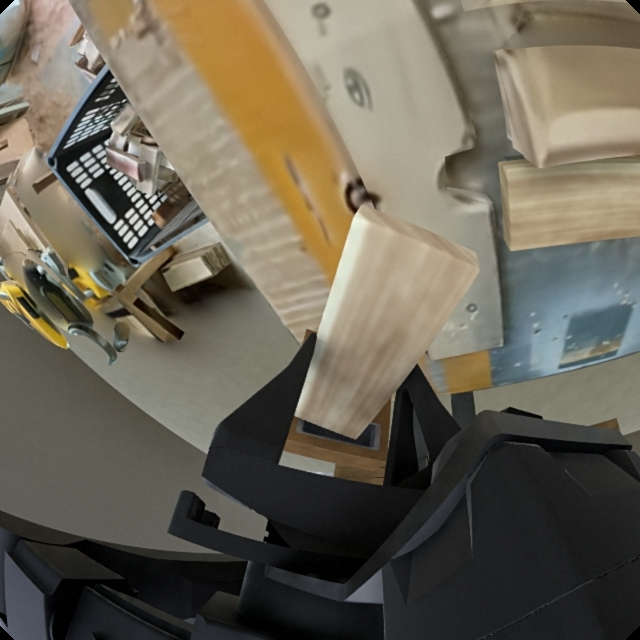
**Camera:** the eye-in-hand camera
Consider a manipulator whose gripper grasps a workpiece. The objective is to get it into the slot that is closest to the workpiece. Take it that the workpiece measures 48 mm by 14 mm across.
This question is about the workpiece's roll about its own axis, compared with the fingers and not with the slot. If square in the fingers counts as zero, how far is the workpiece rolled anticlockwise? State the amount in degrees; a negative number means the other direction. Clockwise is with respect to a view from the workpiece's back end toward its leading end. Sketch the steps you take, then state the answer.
Across its leading end, its midline runs from (295, 407) to (358, 432)
Square in the fingers, that would run from (293, 411) to (359, 427)
So it's rolled about 9° clockwise
Answer: -9
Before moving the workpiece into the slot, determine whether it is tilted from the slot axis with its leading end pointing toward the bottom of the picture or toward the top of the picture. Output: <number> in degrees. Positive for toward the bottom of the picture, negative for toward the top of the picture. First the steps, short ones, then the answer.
Leading end at (326, 420)
50 mm back along its center line: (346, 383)
If it were straight, that would be at (347, 386)
The difference has a component of 2.5 px toward the top of the picture
At about 1.53 px/mm, that's 2.5 / 1.53 = 1.6 mm
Its back end leans asin(1.6 / 50) = 2° that way, so its leading end points toward the bottom of the picture
Answer: 2
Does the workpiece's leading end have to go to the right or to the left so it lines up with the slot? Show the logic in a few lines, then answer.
Leading end at (326, 420), slot at (340, 428)
Gap along the axis ≈ 1.2 mm
Pushed straight in, it lands at (326, 420)
Its miss has a component of 13.7 px to the left
Scale that way ≈ 1.39 px/mm
Offset = 13.7 / 1.39 = 9.9 mm
Answer: Right
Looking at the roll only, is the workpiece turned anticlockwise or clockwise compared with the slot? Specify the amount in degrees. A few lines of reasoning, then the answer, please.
Across its leading end, its midline runs from (295, 407) to (358, 432)
Matched to the slot, that would run from (293, 411) to (359, 427)
So it's rolled about 9° clockwise
Answer: 9° clockwise
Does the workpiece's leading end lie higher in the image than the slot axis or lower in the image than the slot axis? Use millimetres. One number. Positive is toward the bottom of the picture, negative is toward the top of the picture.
-5.3
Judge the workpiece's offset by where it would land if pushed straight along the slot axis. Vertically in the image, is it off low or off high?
High
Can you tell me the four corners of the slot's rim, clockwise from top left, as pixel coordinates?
(306, 408), (376, 425), (373, 447), (301, 431)
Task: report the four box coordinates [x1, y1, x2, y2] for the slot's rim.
[301, 408, 376, 447]
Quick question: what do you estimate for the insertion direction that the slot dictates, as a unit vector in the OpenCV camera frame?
[-0.21, 0.65, 0.73]
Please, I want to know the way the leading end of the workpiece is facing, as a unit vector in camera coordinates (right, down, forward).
[-0.21, 0.68, 0.71]
